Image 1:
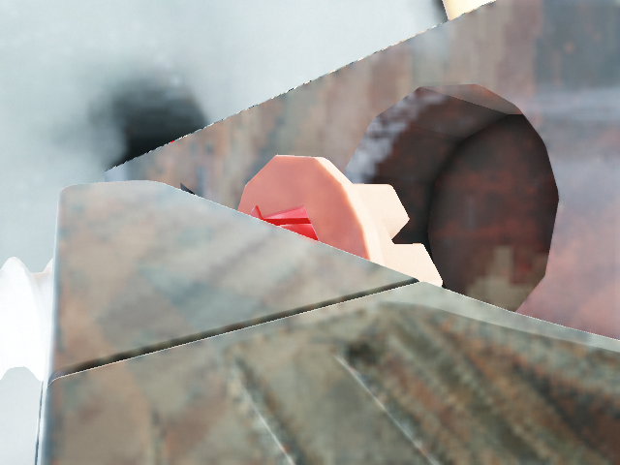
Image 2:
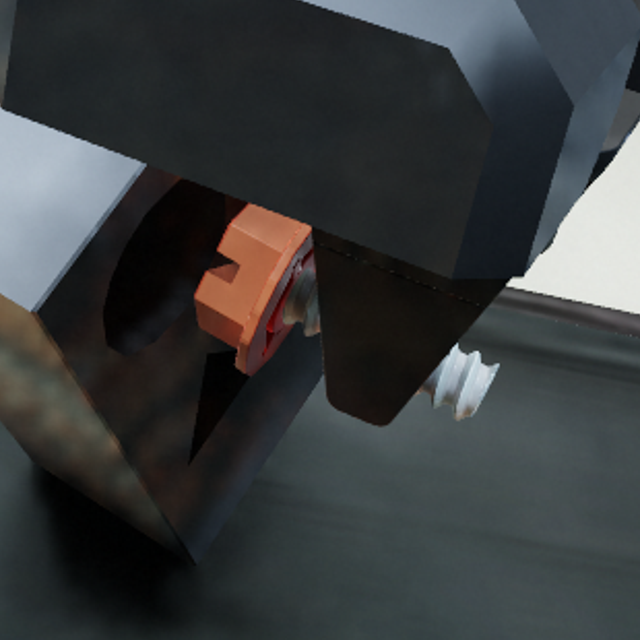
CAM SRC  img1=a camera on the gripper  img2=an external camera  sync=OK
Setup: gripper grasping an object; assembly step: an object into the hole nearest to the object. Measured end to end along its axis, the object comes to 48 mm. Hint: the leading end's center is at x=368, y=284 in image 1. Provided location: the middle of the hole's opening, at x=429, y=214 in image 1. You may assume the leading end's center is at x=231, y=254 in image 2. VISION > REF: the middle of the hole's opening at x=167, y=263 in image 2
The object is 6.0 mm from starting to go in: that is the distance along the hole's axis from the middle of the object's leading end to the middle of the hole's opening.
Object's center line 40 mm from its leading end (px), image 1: x=38, y=317
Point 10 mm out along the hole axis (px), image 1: x=379, y=211
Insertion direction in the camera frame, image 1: [0.74, 0.03, 0.67]
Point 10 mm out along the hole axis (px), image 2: x=215, y=290
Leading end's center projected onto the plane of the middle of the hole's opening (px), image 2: x=202, y=239
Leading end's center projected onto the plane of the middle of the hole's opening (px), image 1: x=398, y=283
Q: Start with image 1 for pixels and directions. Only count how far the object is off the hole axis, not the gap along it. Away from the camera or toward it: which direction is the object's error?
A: Away from the camera.
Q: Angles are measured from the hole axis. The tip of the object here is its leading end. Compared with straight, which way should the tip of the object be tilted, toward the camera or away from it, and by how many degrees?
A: Away from the camera, 9°
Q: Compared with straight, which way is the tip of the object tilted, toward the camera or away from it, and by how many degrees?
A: Toward the camera, 9°
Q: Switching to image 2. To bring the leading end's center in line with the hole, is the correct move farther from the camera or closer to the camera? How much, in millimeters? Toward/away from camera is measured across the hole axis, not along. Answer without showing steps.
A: Closer, 8.4 mm
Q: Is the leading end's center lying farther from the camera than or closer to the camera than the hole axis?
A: Farther
